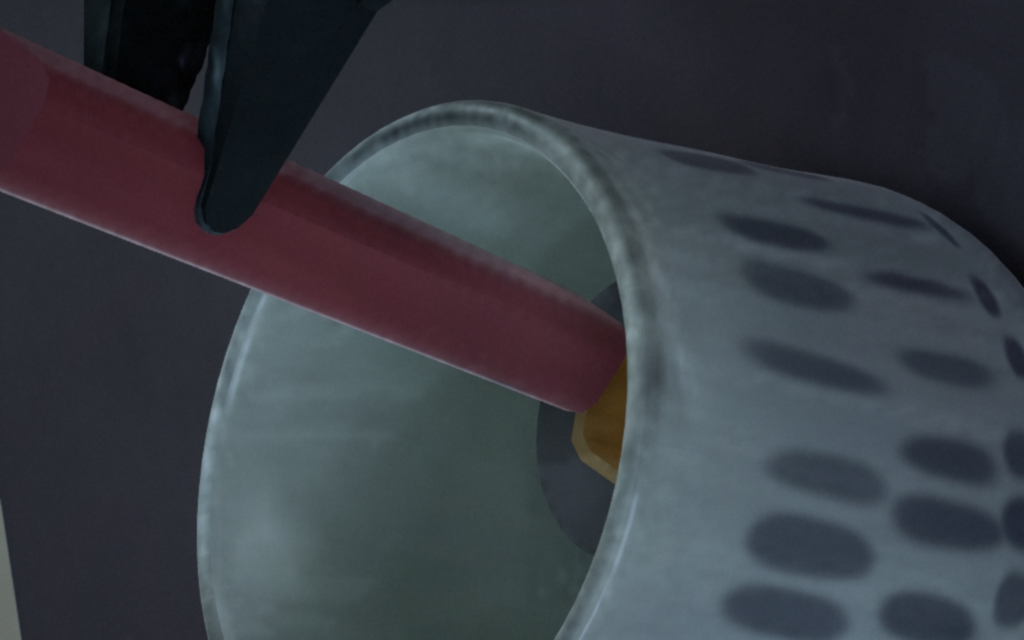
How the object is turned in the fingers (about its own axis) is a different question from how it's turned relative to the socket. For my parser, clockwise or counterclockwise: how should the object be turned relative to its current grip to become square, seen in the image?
counterclockwise

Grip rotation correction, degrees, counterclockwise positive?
+12°

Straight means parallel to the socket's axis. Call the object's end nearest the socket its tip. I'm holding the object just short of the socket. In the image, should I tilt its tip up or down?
Up

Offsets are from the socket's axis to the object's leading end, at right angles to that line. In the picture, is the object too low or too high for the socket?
It's too high in the picture.

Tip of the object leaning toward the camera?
No

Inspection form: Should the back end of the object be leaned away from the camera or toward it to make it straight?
The back end should be leaned 17° away from the camera.

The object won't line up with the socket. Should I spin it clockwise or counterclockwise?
Spin it 5° counterclockwise.

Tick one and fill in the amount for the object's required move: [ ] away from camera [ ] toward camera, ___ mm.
Away from camera, 4.3 mm
